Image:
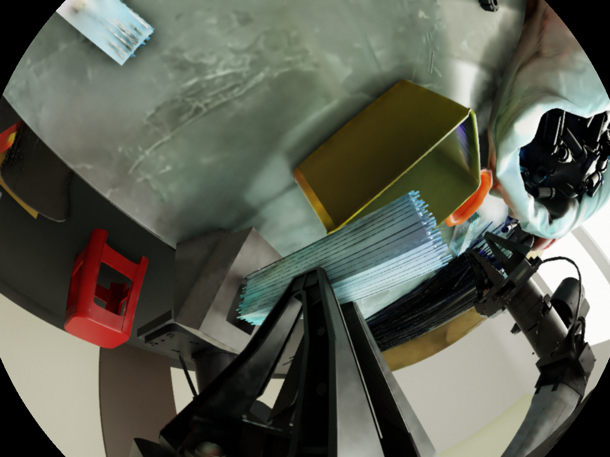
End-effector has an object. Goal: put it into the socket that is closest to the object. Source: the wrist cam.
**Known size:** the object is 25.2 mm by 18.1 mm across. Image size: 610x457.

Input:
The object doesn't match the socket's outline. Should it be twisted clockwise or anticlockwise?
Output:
clockwise
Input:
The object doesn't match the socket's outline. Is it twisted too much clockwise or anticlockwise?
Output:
anticlockwise
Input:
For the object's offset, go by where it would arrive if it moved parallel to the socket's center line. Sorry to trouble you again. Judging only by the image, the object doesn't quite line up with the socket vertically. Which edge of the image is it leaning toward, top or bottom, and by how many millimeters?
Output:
Top, 2 mm
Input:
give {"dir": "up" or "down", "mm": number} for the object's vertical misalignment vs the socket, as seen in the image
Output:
{"dir": "up", "mm": 2}
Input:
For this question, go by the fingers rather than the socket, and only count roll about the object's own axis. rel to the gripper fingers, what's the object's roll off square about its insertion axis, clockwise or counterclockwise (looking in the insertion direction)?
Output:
counterclockwise
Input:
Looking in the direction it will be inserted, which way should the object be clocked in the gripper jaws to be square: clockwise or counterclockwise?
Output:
Clockwise
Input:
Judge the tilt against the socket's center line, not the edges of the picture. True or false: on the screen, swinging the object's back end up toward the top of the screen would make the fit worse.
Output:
True
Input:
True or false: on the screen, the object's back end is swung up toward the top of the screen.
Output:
True
